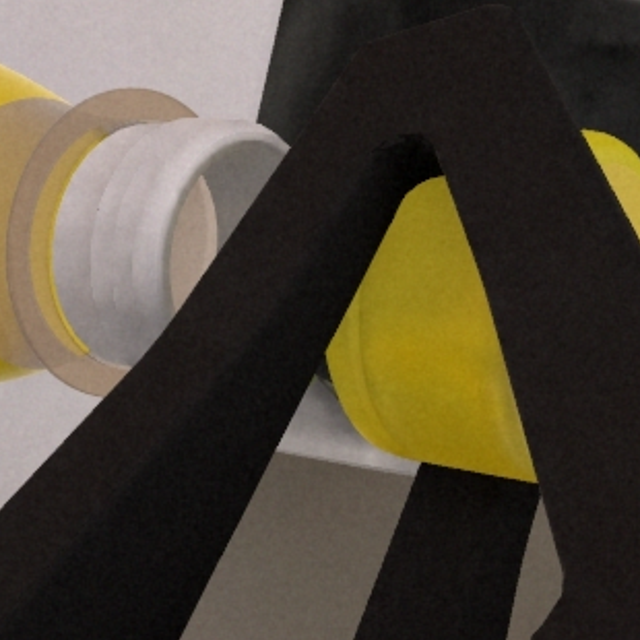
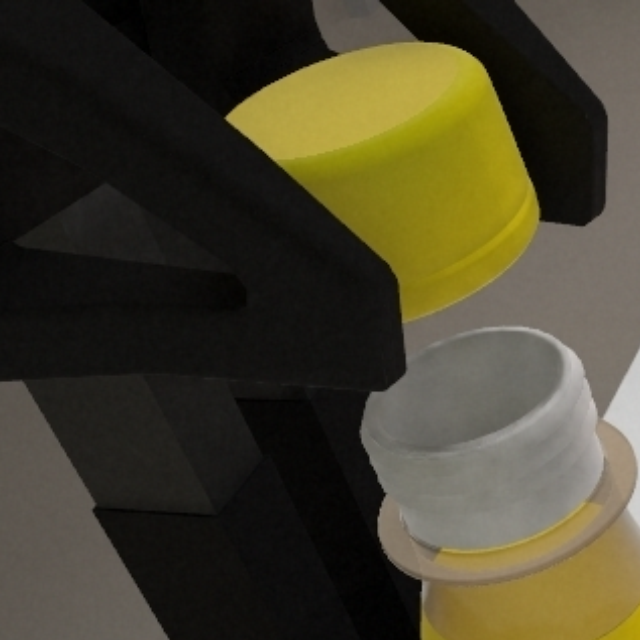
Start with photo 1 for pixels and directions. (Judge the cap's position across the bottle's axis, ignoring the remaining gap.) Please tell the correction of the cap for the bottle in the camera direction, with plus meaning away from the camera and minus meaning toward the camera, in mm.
-2.5 mm

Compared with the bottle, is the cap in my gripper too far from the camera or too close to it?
It's too far from the camera.
